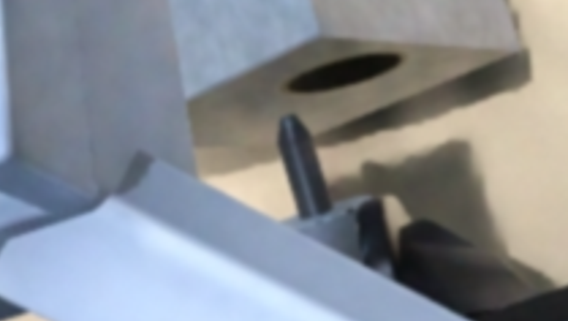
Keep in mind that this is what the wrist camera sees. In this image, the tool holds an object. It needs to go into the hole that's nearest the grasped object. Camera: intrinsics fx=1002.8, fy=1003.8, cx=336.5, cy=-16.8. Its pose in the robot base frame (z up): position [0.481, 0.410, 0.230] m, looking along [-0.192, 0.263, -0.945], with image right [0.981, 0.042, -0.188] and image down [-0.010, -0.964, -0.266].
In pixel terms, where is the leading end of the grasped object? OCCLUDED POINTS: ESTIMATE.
[287, 115]

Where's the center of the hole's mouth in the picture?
[344, 73]

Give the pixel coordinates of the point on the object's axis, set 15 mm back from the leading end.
[312, 200]

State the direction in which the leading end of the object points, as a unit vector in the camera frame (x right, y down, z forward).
[-0.30, -0.95, 0.10]

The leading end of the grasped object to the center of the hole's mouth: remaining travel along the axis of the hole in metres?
0.006 m

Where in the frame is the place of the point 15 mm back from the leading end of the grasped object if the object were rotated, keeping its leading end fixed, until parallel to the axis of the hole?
[307, 201]

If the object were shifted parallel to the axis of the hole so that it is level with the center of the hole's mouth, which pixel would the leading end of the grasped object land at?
[279, 84]

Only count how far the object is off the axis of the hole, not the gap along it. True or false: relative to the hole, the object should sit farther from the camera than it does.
True

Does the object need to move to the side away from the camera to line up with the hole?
Yes

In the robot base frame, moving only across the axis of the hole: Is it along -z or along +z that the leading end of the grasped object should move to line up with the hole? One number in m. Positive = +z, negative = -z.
-0.006

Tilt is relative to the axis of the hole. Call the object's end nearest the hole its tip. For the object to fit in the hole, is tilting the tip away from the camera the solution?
Yes

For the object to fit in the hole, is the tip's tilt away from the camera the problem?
No

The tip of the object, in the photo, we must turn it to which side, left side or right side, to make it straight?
right

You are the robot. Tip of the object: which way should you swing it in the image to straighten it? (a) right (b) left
a

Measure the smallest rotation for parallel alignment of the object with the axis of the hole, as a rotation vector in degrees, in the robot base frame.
[-12, -4, -1]

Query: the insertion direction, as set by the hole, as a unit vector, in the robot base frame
[-0.29, 0.96, 0.00]

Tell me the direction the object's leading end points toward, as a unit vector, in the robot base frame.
[-0.30, 0.93, 0.22]
